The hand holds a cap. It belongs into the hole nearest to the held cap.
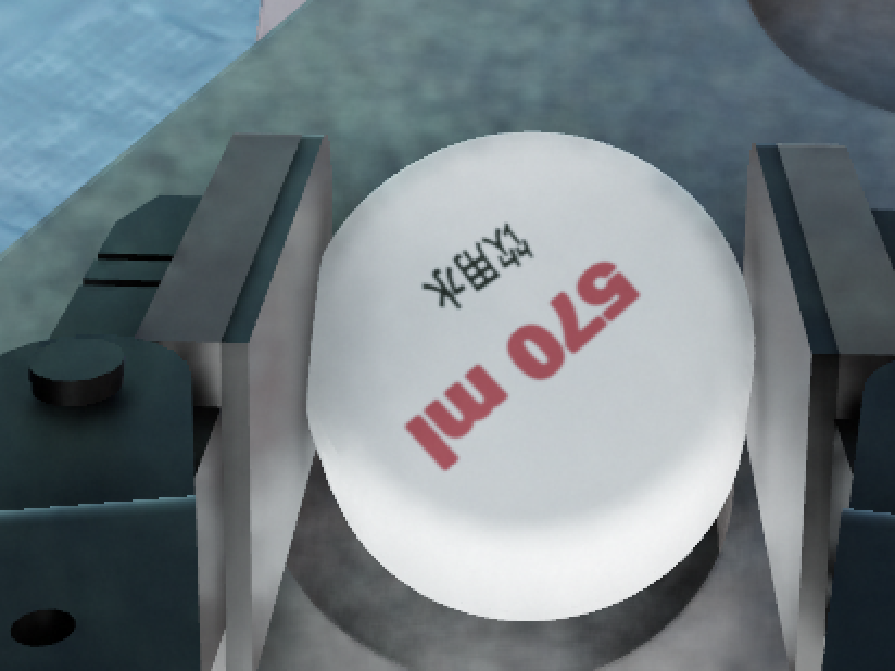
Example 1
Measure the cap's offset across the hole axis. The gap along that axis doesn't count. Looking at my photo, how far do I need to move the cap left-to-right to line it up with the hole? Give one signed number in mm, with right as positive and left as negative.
-2 mm
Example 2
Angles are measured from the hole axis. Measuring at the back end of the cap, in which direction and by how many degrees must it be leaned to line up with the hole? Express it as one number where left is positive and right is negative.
-4.6°
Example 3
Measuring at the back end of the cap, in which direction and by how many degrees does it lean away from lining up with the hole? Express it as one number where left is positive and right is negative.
+4.6°
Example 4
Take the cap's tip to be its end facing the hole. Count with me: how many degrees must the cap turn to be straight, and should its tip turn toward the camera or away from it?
13.2 degrees, toward the camera.
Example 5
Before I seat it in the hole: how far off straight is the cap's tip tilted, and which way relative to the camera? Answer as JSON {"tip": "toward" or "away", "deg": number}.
{"tip": "away", "deg": 13.2}
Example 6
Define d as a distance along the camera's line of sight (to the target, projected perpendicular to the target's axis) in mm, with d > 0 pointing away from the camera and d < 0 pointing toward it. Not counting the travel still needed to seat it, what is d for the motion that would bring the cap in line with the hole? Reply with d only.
-1
